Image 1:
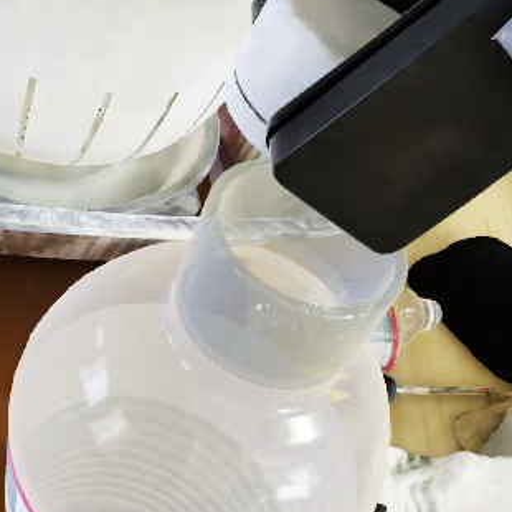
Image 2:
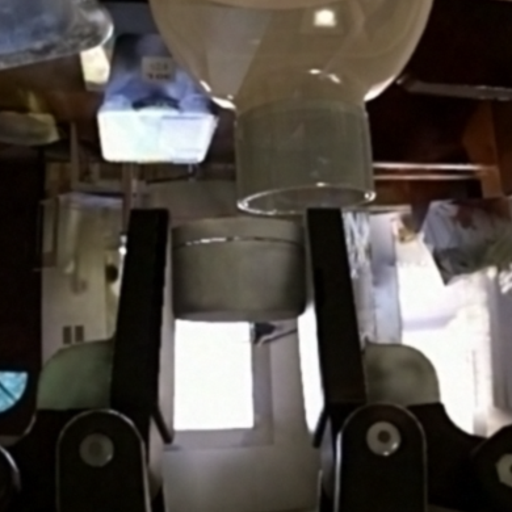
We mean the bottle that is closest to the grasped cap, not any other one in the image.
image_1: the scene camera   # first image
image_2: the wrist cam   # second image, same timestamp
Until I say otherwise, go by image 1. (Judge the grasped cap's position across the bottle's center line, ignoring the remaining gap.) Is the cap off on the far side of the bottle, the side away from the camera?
Yes

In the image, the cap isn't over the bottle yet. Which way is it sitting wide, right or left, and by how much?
Left, 5.6 mm

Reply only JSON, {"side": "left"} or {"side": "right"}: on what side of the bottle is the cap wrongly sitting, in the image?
{"side": "left"}

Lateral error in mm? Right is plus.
-5.6 mm

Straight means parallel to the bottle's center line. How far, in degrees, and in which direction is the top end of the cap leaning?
4.4° to the right

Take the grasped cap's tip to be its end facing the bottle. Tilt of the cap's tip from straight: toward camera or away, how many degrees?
Toward, 2.9°

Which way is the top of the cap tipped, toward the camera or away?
away

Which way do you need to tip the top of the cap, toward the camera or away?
toward
